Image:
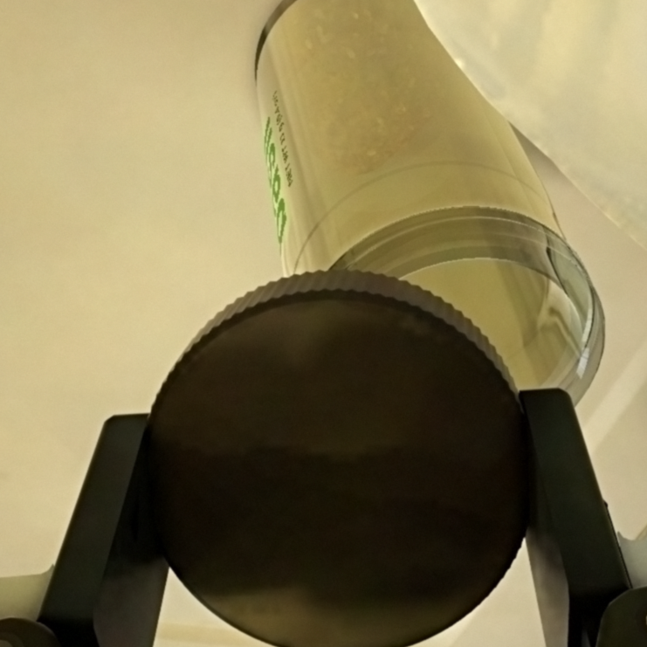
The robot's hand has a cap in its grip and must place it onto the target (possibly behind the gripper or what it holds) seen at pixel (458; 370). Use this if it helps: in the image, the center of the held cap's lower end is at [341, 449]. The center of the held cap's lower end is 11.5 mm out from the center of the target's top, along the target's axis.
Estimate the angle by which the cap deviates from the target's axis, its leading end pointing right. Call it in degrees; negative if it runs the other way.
5
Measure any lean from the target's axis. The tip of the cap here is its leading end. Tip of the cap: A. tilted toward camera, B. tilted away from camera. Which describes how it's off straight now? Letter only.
B
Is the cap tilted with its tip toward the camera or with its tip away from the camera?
It's tilted 26° with its tip away from the camera.
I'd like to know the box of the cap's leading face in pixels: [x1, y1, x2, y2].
[159, 268, 526, 612]
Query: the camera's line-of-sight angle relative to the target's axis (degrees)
43°
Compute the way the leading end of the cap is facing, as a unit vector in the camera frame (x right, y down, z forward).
[0.04, -0.29, 0.96]
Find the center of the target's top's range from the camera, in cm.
15.3 cm
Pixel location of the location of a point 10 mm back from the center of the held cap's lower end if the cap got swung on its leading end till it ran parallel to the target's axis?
[351, 503]
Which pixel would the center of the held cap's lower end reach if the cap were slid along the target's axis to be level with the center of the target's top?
[331, 394]
